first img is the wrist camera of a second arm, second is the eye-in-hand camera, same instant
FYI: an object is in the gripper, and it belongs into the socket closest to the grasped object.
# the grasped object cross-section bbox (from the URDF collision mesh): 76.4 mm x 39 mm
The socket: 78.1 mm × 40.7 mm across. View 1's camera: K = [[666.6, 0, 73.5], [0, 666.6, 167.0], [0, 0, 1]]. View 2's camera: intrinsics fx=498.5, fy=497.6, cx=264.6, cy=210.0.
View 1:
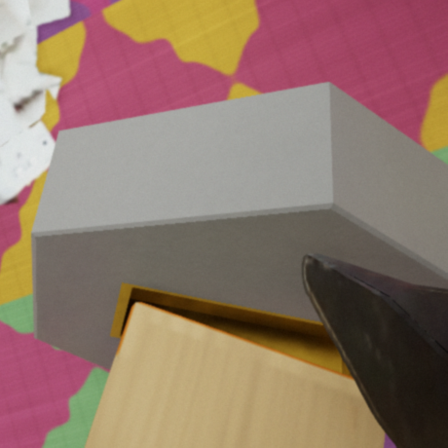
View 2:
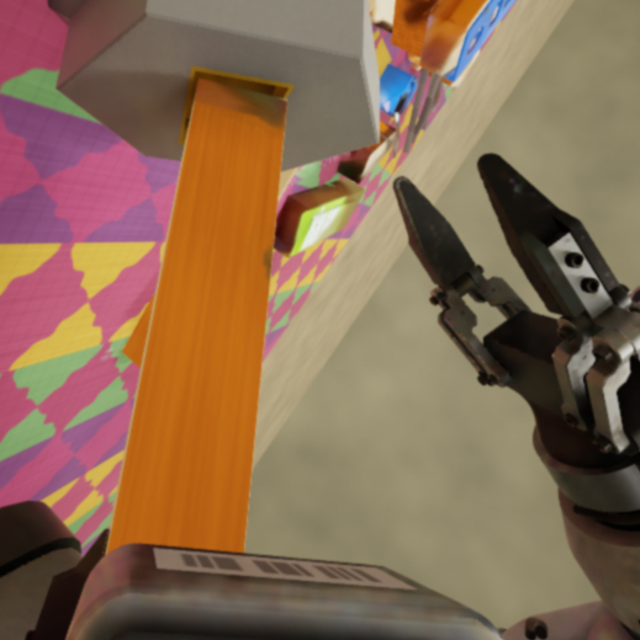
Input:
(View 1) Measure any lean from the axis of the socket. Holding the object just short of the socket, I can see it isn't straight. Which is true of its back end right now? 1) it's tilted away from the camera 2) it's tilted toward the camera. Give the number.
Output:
1
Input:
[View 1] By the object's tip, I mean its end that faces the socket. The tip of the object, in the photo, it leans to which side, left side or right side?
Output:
right
